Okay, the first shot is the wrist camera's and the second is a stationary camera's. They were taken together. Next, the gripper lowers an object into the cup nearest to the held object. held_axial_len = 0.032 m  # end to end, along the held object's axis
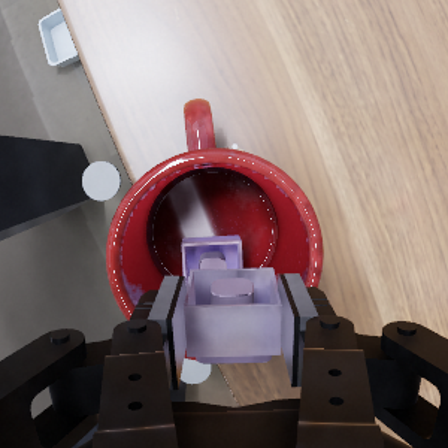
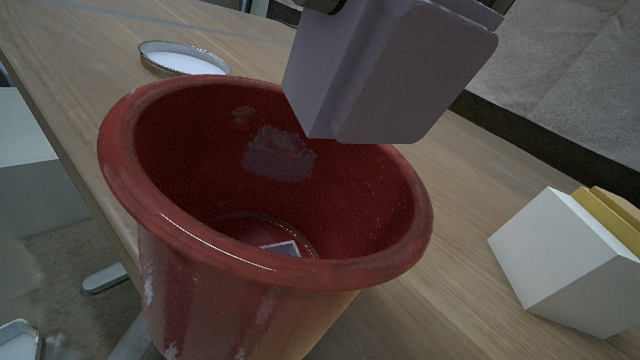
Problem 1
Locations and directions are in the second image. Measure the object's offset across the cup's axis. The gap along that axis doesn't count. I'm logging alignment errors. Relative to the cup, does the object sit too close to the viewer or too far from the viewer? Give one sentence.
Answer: It sits too close to the viewer.
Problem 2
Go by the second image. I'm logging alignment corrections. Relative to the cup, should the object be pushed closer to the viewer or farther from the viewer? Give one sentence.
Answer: It should be pushed farther from the viewer.
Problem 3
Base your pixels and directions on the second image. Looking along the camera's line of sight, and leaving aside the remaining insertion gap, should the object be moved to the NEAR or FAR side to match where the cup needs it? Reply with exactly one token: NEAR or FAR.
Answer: FAR
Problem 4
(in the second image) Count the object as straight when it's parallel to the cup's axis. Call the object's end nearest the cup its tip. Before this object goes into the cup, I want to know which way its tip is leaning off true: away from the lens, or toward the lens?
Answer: Away from the lens
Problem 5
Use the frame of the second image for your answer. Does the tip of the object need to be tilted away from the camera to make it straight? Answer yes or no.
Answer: no
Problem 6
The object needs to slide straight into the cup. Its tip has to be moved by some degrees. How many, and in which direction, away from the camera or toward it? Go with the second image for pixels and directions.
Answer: 9 degrees, toward the camera.
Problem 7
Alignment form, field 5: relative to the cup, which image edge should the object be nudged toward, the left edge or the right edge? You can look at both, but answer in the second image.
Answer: Left edge
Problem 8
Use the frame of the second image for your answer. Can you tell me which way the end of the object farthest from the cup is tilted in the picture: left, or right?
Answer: Right
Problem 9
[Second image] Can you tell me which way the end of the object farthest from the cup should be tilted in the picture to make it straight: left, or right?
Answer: Left
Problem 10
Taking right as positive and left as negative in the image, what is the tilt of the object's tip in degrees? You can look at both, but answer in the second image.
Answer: -3°
